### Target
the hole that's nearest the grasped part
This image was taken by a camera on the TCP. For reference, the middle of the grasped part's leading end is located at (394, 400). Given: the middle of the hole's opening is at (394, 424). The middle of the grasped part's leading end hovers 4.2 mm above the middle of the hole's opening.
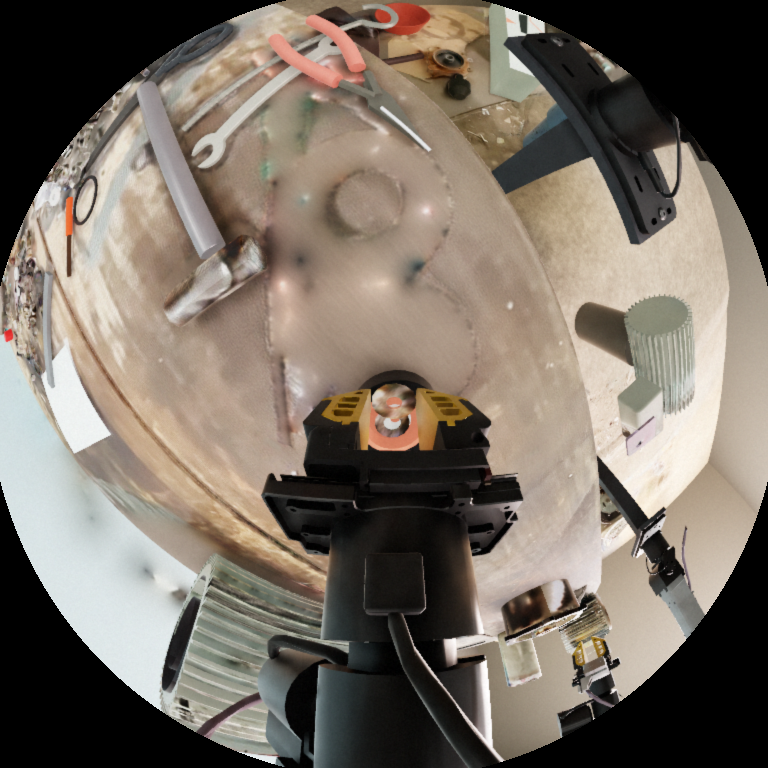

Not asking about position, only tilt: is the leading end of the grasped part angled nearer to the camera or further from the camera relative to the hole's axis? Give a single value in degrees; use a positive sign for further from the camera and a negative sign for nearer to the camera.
-12.3

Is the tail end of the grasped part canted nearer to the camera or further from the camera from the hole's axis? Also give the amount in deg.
12.3° further

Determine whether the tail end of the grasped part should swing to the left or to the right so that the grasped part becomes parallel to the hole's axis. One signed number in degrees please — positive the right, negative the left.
1.6

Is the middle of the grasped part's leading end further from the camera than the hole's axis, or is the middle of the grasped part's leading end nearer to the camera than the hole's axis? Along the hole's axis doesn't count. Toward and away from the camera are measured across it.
Nearer

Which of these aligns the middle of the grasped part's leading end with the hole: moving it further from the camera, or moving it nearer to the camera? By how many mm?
22.0 mm further
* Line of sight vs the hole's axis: 33.2°
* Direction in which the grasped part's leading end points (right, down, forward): [0.00, -0.60, 0.80]
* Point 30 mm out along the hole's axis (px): (396, 450)
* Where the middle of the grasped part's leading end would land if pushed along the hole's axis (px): (393, 398)
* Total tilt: 12.4°
